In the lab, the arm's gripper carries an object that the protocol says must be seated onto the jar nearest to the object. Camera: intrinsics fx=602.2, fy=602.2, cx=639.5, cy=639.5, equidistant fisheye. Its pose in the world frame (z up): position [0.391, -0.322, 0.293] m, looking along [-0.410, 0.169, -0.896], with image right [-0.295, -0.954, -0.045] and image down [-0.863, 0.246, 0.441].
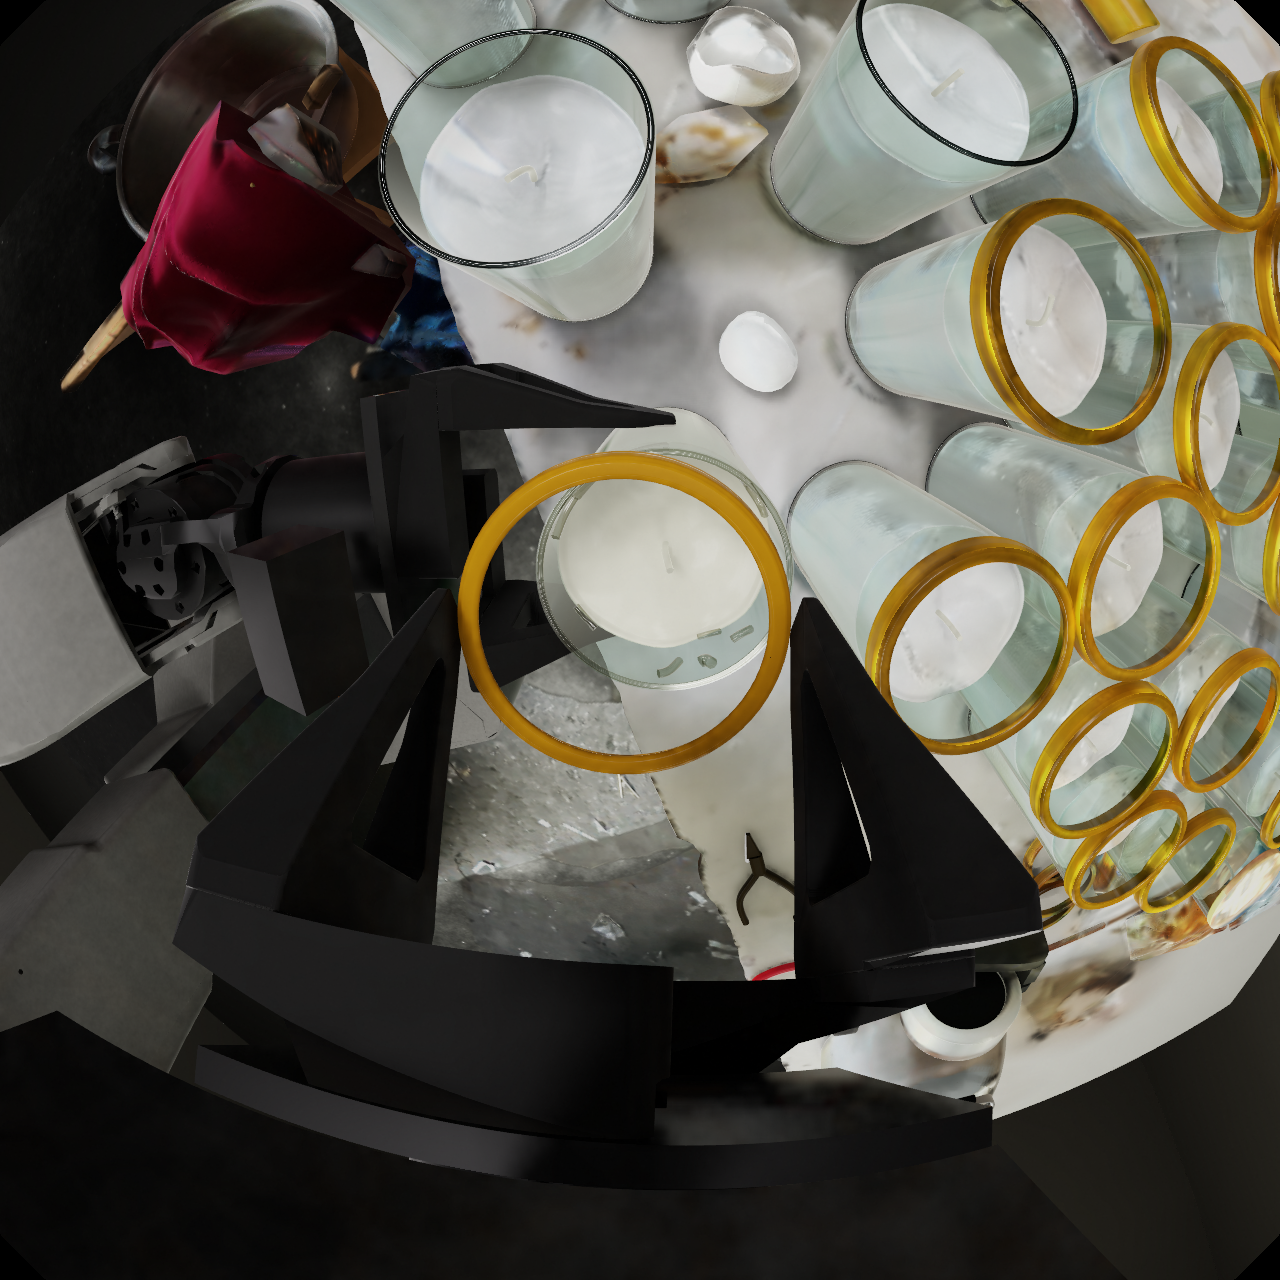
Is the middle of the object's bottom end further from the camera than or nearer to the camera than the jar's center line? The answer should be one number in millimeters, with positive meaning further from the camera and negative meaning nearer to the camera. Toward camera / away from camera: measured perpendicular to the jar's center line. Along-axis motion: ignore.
1.6
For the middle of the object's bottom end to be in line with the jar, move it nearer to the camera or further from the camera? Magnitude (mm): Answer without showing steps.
nearer, 1.6 mm
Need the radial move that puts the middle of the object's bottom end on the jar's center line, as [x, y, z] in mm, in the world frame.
[-2.0, -9.1, 0.0]
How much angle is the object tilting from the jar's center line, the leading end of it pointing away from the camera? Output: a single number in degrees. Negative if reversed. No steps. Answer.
7
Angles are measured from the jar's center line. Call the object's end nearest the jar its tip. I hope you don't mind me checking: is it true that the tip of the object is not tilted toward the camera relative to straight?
Yes
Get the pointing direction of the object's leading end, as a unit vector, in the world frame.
[-0.11, 0.06, -0.99]
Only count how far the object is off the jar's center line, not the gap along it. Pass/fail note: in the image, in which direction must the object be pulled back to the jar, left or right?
Right
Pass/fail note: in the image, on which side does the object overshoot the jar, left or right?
Left
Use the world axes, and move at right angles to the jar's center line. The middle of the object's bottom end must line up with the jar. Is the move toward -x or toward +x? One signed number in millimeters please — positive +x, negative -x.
-2.0
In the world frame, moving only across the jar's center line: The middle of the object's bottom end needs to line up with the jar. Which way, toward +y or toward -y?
-y
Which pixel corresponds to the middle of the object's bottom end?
(623, 617)
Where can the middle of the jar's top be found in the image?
(664, 578)
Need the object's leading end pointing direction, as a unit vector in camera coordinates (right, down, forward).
[0.02, -0.33, 0.94]
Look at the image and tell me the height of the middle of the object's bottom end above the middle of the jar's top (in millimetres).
23.9 mm
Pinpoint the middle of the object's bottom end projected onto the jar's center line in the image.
(664, 614)
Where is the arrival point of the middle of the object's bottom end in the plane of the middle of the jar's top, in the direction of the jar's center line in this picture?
(630, 580)
